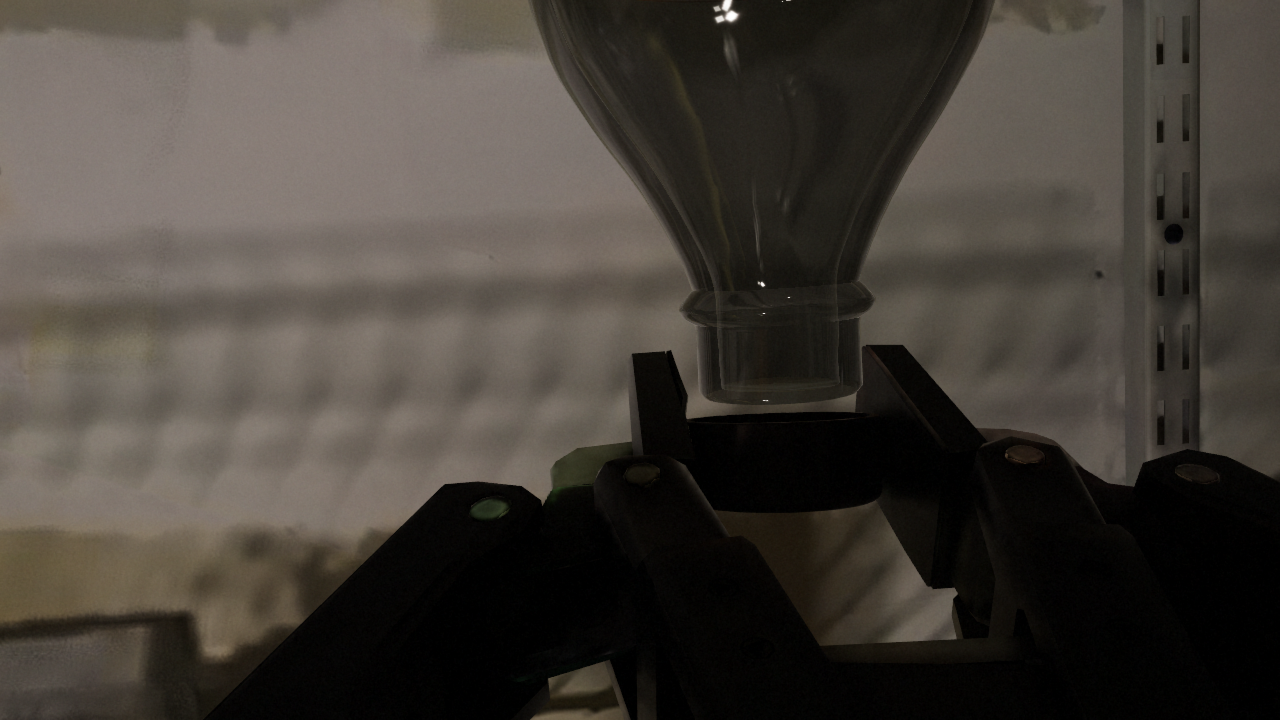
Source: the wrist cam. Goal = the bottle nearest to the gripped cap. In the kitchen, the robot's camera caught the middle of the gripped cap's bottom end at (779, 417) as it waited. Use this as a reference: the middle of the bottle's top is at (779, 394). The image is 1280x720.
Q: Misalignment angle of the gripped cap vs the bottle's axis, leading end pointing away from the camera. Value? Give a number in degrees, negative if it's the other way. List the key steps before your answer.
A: Leading end at (779, 417)
10 mm back along its center line: (782, 482)
If it were straight, that would be at (781, 481)
The difference has a component of 1.5 px closer to the camera
At about 1.41 px/mm, that's 1.5 / 1.41 = 1.1 mm
Its tail end leans asin(1.1 / 10) = 6° that way, so its leading end points farther from the camera
=> 6
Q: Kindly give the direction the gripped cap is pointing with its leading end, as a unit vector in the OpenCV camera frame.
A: [-0.04, -1.00, 0.01]
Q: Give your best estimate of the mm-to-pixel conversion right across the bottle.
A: 6.6
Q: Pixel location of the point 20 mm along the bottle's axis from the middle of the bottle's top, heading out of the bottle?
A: (783, 522)
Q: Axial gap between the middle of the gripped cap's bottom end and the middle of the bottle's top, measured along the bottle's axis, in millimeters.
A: 3.6 mm
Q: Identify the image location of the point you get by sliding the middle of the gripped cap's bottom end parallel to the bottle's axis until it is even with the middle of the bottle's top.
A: (778, 393)
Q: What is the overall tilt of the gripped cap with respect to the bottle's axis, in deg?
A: 6°
